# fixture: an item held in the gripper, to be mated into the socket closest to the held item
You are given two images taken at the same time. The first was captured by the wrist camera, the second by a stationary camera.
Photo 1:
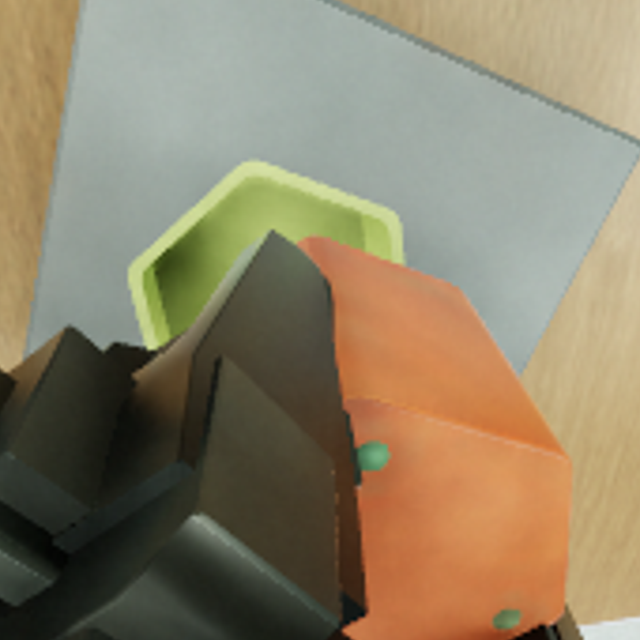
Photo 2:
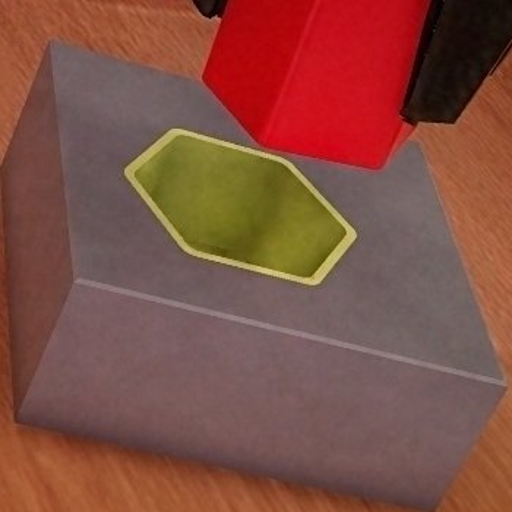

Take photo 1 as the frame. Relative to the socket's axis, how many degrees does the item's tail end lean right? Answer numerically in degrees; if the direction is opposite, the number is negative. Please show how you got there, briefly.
Leading end at (330, 385)
30 mm back along its center line: (360, 524)
If it were straight, that would be at (381, 524)
The difference has a component of 19.8 px left
At about 9.24 px/mm, that's 19.8 / 9.24 = 2.1 mm
Its tail end leans asin(2.1 / 30) = 4° that way, so its leading end points right
=> -4

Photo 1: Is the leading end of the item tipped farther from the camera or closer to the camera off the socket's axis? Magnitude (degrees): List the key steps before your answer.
If it were straight, the item would be seen about 32° from end-on
It's seen about 31° from end-on
Its tail end leans 32 - 31 = 1° closer to the camera, so its leading end points farther from the camera
=> Farther, 1°

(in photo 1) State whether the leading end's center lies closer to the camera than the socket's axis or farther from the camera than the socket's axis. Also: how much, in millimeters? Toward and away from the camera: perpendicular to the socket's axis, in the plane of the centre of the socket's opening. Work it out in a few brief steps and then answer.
Photo 1: leading end at (330, 385), socket at (276, 314)
Photo 2: leading end at (307, 103), socket at (239, 203)
Let g be the gap along the axis, d the offset away from photo 1's camera, and s the offset to the right in photo 1
s ≈ 4.5 mm
In photo 1 it looks 11.5 mm out along the axis: 0.44 g + 0.9 d - 0.04 s = 11.5
In photo 2 it looks 22.6 mm out along the axis: 0.87 g - 0.28 d + 0.4 s = 22.6
Solving: g = 24.3 mm, d = 1.1 mm
=> Farther, 1.1 mm
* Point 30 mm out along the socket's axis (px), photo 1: (304, 410)
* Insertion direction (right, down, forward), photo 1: [-0.23, -0.58, 0.78]
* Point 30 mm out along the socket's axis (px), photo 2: (299, 75)
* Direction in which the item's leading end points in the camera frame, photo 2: [-0.30, 0.77, 0.56]
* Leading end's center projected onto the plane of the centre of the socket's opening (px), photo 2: (259, 204)
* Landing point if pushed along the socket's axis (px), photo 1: (304, 312)
